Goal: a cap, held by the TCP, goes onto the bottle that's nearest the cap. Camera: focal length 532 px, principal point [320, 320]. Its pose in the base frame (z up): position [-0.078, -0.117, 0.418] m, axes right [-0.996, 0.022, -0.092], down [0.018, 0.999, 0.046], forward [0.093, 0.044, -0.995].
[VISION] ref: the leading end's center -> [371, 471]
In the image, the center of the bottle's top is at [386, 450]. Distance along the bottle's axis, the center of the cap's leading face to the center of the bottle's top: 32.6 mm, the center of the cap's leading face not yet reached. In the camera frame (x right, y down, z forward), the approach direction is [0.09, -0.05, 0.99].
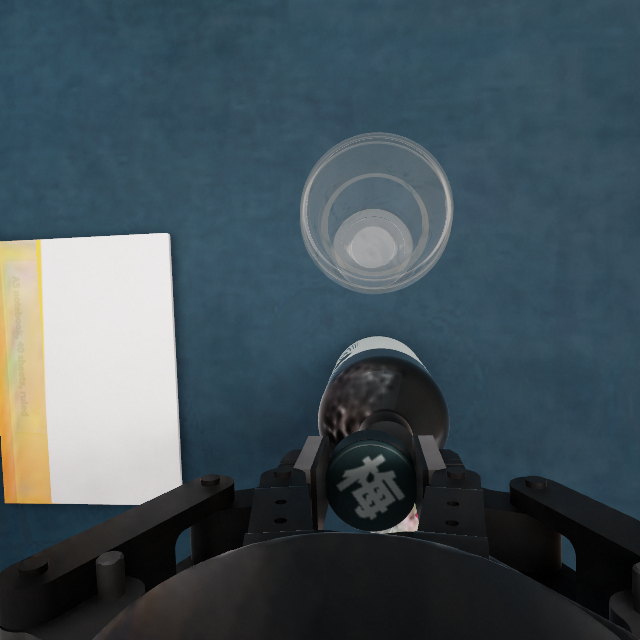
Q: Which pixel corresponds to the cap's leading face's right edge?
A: [414, 470]
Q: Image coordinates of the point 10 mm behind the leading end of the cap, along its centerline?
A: [370, 481]
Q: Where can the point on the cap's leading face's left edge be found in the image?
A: [328, 473]
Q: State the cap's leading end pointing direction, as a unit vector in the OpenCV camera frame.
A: [0.10, -0.03, 0.99]
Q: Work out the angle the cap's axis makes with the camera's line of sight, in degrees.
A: 18
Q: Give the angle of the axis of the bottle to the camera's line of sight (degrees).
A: 16
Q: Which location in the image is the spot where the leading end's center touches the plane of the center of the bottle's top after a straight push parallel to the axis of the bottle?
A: [370, 445]
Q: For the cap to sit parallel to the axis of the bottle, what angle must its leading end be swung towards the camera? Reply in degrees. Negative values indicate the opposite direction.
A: 1
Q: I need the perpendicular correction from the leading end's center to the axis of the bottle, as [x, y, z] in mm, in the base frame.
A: [-6.3, 2.0, 0.0]
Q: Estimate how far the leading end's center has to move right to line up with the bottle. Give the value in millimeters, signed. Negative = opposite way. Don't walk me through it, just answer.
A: 6.2
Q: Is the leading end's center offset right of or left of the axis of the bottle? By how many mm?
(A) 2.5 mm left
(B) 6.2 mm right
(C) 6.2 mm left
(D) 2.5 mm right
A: C
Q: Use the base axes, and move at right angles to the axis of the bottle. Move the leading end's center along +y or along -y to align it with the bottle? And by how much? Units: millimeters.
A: 2.0 mm +y
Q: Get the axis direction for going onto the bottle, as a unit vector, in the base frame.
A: [0.00, 0.00, -1.00]
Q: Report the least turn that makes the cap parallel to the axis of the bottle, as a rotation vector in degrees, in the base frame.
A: [-1, -1, 0]
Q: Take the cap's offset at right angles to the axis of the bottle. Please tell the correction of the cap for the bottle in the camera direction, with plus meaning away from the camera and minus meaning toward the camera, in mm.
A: +2.3 mm
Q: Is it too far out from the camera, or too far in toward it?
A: Too far in toward the camera, 2.3 mm.
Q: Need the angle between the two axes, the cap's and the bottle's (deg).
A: 1
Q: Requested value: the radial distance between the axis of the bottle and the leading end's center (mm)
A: 6.6
